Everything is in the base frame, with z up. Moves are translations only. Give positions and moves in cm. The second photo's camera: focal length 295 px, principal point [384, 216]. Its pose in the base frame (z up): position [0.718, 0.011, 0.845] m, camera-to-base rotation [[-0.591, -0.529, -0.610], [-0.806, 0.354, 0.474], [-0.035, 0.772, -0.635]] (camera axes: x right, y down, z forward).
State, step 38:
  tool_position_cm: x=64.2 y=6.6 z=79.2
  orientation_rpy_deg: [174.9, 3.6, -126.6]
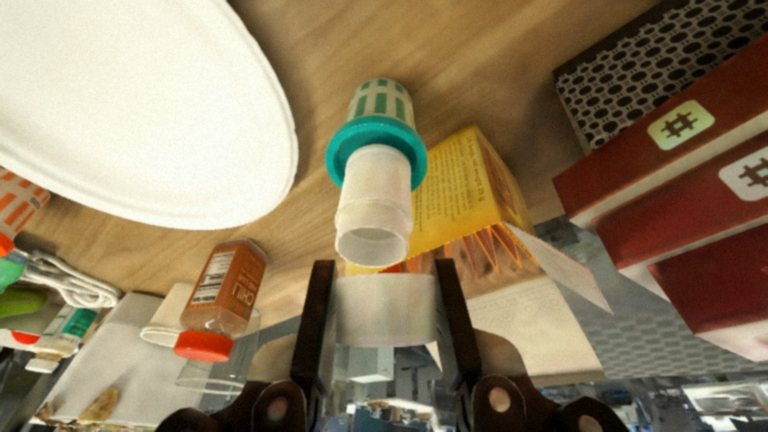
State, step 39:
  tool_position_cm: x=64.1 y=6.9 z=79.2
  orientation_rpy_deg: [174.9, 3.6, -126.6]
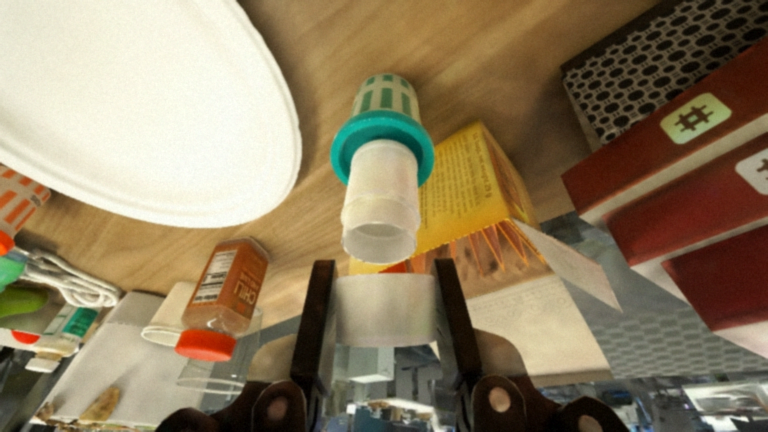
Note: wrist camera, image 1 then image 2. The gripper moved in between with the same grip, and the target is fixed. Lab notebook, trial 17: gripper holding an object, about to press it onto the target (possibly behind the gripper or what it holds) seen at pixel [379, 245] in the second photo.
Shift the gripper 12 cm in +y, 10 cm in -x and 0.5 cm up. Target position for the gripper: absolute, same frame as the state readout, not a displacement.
x=54.1 y=18.9 z=79.7
